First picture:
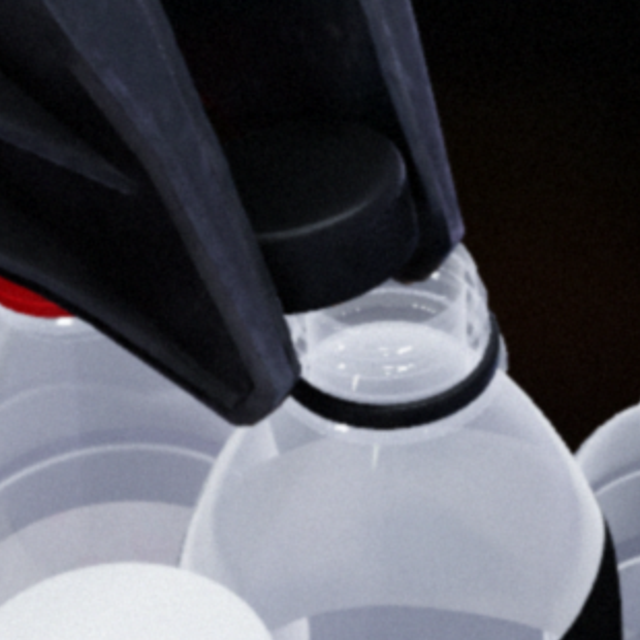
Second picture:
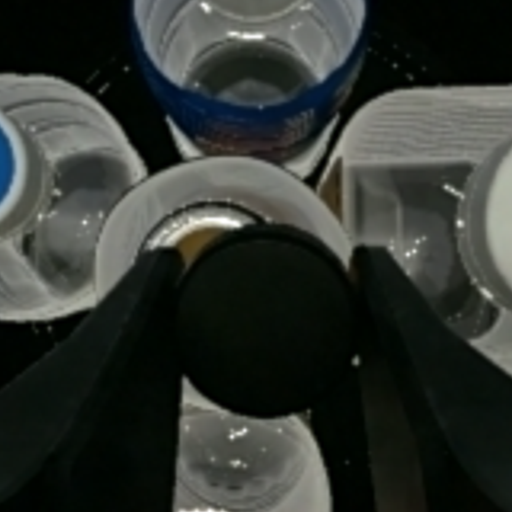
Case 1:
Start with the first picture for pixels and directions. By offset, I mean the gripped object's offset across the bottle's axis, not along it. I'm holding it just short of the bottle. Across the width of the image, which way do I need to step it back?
To the right.

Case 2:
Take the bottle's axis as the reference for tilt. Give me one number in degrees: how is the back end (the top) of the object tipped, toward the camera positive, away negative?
-8°

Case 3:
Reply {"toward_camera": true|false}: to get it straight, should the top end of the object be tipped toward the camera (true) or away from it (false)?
{"toward_camera": true}

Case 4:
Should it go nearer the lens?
No

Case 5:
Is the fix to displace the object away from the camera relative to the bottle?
Yes

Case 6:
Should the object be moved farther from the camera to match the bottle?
Yes

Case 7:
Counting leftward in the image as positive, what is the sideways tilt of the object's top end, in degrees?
8°

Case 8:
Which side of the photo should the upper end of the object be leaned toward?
The right.
